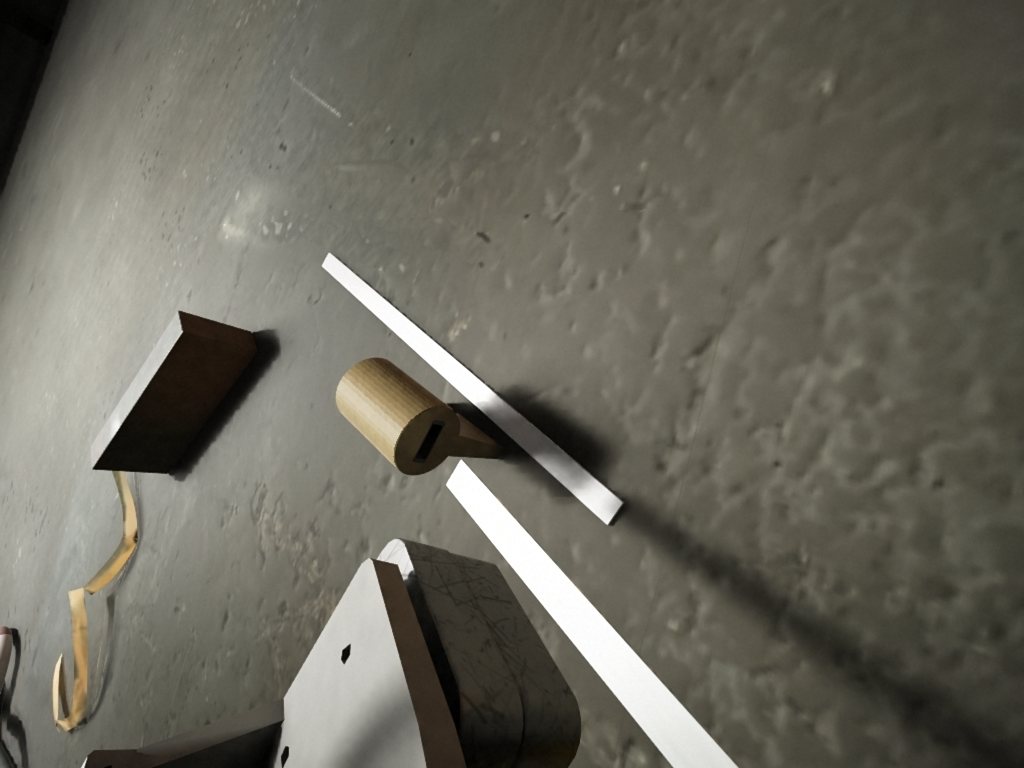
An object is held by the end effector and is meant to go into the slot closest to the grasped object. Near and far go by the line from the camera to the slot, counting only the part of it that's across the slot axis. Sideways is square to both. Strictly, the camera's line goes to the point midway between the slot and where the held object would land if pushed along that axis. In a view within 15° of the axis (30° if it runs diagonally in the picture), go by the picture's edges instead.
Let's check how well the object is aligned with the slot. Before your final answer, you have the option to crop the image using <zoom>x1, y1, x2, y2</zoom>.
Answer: <zoom>360, 370, 510, 520</zoom>
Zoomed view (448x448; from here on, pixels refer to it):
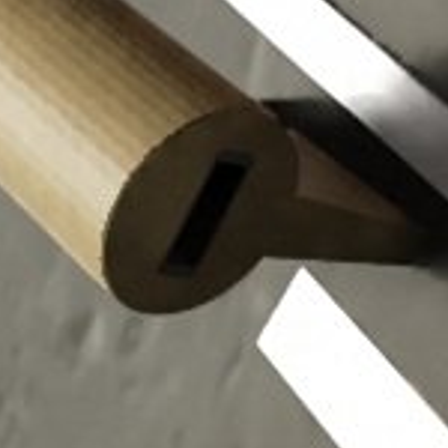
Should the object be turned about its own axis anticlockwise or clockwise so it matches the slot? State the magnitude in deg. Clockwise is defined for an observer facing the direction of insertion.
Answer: Anticlockwise, 2°
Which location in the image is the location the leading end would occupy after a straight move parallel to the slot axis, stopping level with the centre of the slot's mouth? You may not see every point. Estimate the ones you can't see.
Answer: (193, 226)
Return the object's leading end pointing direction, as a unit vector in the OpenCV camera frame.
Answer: [-0.55, -0.42, 0.73]
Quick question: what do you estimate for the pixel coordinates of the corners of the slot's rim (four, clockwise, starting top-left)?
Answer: (218, 160), (248, 166), (195, 267), (163, 263)
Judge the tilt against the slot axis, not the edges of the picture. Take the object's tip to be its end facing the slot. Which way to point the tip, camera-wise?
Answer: Toward the camera.
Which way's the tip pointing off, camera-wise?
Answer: Away from the camera.
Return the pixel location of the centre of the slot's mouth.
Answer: (206, 214)
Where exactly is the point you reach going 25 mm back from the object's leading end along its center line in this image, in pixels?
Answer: (365, 402)
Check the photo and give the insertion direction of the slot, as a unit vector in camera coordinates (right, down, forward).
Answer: [-0.68, -0.43, 0.60]
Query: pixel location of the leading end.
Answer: (284, 307)
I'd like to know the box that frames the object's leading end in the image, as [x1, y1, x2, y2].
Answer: [257, 267, 311, 346]
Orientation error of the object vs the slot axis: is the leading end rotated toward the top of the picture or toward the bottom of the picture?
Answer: Up
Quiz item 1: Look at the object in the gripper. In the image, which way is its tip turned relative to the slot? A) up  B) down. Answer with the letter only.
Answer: A
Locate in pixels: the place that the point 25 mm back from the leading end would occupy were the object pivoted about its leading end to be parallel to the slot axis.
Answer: (389, 400)
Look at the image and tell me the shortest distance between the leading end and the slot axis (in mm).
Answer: 3 mm
